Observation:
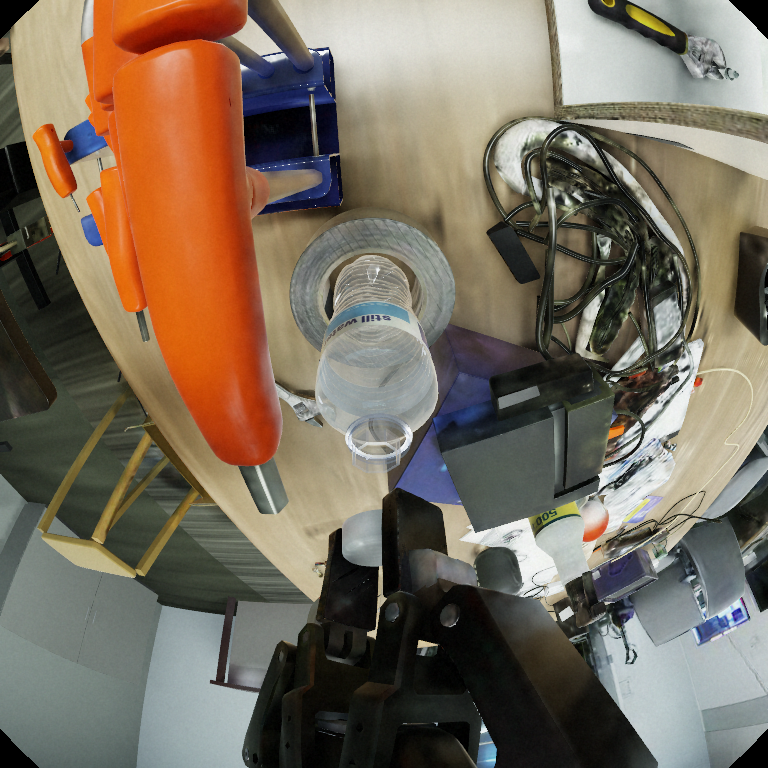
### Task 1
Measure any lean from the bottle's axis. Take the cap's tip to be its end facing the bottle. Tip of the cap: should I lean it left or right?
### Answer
Right.
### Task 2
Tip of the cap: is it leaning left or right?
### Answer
Left.
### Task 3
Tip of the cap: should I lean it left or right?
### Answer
Right.
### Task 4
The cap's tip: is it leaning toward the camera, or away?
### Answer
toward
